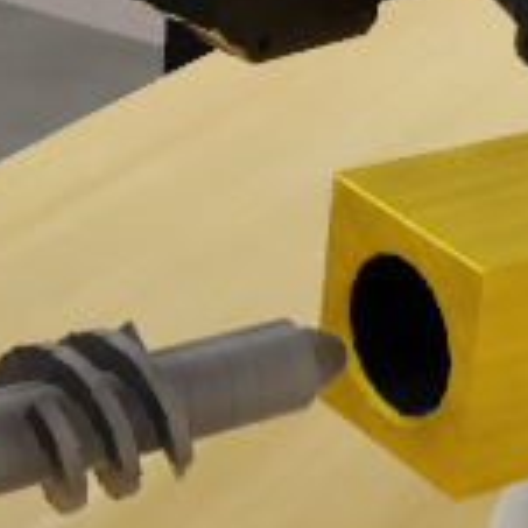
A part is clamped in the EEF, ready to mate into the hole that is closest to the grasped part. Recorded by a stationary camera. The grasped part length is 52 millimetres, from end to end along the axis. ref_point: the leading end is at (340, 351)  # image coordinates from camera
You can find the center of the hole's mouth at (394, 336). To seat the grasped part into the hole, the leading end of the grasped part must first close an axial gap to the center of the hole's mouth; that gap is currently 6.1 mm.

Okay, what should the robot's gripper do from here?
Move the part 1.9 mm away from the viewer. Then push it straight in.
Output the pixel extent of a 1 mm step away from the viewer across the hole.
7.2
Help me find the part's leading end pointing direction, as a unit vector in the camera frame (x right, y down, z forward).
[0.70, -0.21, 0.68]
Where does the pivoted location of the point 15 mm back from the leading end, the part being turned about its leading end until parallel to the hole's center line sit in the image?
(162, 400)
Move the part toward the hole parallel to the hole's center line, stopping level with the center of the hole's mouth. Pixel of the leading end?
(408, 332)
